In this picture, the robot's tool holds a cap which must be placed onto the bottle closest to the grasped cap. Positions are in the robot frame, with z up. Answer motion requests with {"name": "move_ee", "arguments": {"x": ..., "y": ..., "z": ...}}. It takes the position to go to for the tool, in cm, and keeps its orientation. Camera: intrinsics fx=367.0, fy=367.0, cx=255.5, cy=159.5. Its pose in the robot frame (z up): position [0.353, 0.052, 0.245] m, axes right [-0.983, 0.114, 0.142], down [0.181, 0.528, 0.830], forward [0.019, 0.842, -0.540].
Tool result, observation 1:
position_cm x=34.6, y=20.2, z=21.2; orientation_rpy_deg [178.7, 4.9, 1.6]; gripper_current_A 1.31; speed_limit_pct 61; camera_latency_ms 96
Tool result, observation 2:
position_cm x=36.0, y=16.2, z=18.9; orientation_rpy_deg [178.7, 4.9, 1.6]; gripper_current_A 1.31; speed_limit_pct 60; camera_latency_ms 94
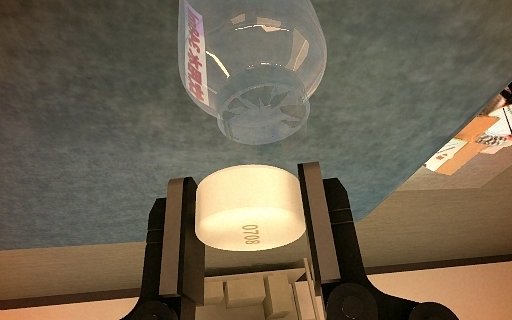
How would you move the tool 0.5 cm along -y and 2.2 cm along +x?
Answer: {"name": "move_ee", "arguments": {"x": 38.2, "y": 15.7, "z": 18.9}}
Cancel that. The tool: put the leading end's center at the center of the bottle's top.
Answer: {"name": "move_ee", "arguments": {"x": 35.0, "y": 15.5, "z": 17.3}}
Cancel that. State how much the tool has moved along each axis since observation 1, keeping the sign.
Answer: x=1.4, y=-4.0, z=-2.3
